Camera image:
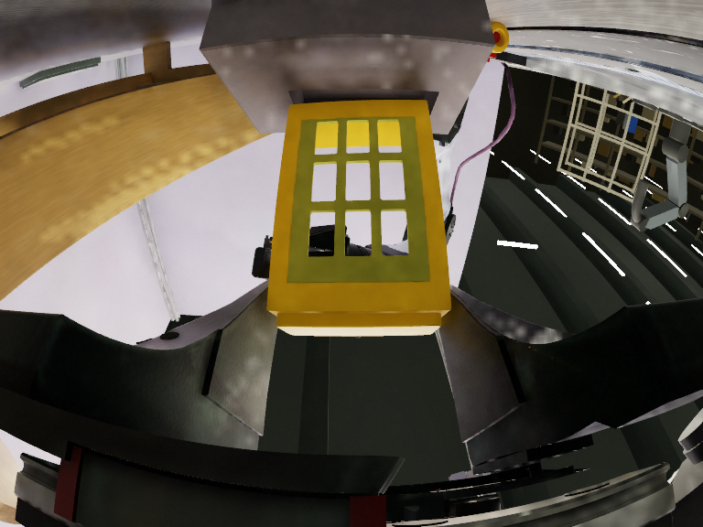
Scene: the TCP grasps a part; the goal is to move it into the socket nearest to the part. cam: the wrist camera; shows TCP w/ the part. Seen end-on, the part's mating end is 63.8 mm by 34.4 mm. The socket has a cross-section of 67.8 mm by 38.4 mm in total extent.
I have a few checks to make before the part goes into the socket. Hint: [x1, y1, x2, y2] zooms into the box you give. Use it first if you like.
[240, 60, 580, 400]
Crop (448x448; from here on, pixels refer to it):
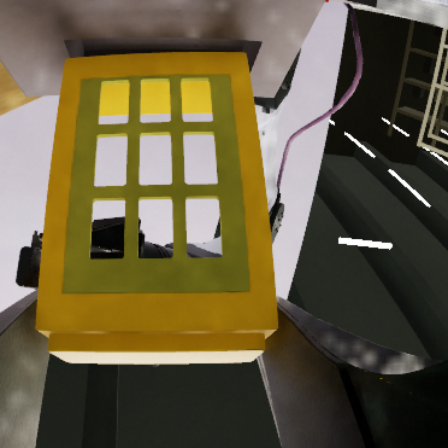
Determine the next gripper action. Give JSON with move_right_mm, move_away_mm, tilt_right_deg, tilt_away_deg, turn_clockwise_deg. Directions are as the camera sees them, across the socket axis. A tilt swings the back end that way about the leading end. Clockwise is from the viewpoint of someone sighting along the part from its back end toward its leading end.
{"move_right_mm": 2.1, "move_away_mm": -4.0, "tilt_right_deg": -1, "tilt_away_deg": 15, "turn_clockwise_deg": 2}
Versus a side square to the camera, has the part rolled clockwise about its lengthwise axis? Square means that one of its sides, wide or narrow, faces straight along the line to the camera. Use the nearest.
No
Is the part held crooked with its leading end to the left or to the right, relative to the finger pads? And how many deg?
1° right
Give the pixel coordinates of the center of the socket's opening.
(162,63)
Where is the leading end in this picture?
(156,84)
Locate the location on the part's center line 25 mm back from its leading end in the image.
(156,137)
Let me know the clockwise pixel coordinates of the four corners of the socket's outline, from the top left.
(62,40), (262,41), (244,88), (81,87)
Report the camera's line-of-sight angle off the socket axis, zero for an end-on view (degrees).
61
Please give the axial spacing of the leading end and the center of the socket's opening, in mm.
6.6
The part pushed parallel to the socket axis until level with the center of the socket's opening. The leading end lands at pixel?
(157,68)
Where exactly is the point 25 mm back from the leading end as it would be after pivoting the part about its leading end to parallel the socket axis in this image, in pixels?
(155,146)
